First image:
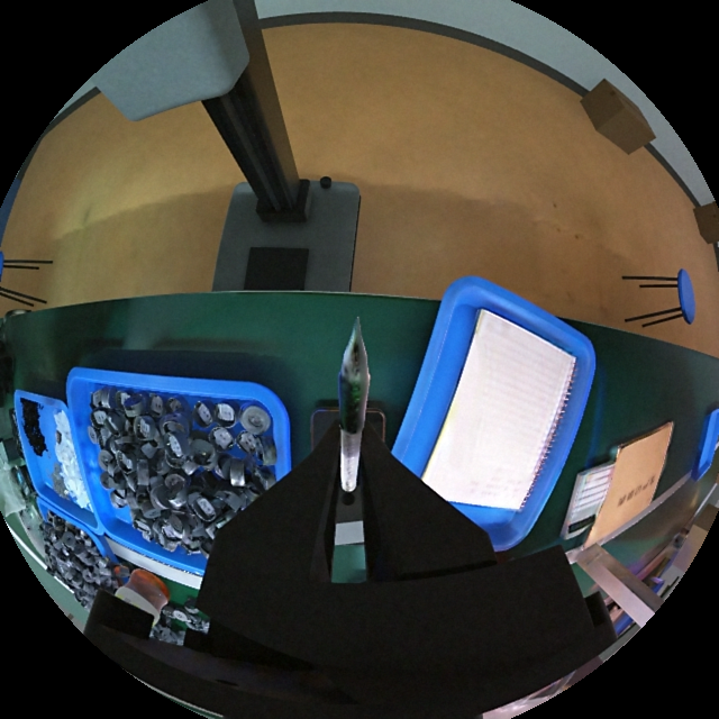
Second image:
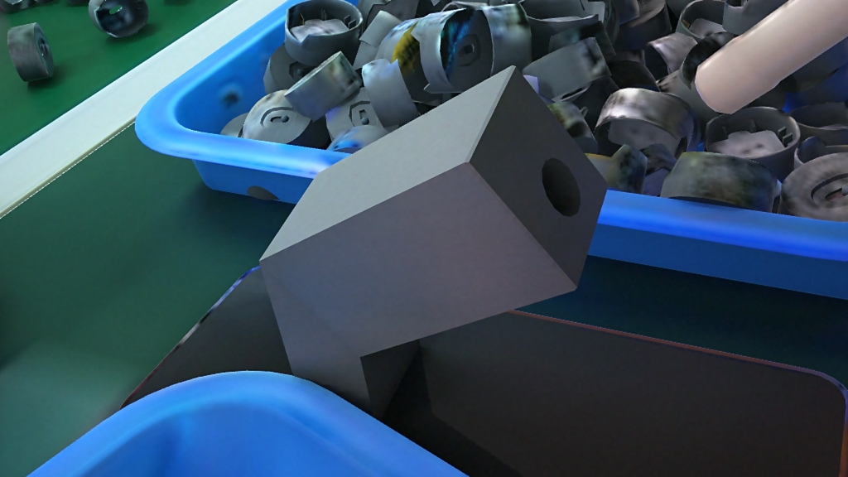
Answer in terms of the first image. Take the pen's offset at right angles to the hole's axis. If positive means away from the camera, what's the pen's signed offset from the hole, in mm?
-4.8 mm
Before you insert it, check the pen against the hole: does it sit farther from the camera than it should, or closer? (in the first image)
Closer
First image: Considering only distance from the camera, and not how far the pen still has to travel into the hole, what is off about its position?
It is too close to the camera
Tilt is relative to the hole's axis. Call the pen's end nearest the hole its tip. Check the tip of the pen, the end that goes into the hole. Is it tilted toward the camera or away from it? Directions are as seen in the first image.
Away from it
